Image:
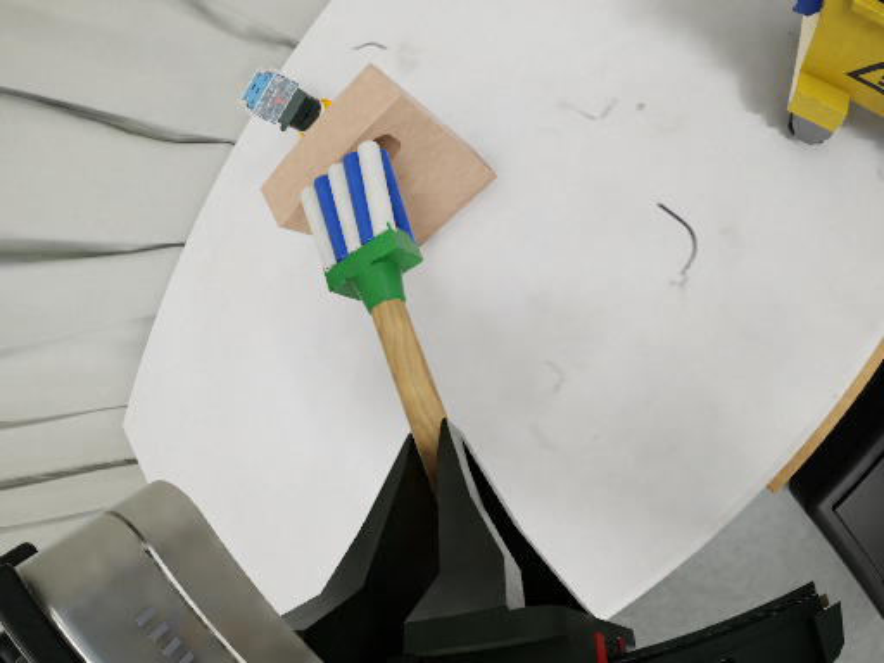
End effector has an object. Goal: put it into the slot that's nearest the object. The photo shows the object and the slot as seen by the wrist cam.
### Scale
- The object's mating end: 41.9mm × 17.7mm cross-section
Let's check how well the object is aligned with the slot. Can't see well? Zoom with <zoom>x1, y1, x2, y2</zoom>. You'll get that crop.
<zoom>180, 60, 660, 540</zoom>
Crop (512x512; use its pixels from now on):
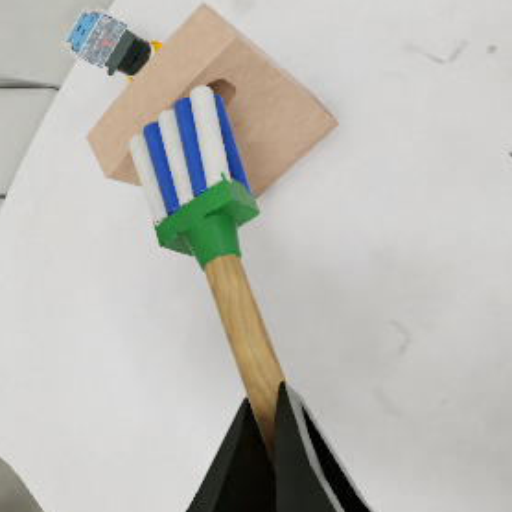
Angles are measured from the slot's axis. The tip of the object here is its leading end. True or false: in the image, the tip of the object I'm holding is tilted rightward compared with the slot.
True
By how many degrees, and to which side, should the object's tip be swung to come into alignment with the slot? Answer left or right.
11 degrees, left
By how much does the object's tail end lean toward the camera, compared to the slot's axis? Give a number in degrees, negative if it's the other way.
+2
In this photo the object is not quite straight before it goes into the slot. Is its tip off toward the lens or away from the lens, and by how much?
Away from the lens, 2°
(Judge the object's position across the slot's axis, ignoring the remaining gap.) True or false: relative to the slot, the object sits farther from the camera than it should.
False
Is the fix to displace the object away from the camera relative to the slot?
Yes
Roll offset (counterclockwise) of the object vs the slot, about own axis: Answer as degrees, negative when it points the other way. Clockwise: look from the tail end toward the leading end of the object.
-4
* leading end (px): (173, 120)
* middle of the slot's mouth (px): (196, 117)
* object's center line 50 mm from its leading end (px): (207, 222)
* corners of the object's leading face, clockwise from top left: (123, 142), (202, 80), (225, 98), (149, 155)
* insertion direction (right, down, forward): [-0.52, -0.81, 0.28]
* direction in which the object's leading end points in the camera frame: [-0.35, -0.88, 0.31]
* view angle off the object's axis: 48°
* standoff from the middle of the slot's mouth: 11 mm
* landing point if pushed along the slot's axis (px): (162, 103)
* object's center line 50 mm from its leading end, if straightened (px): (233, 211)
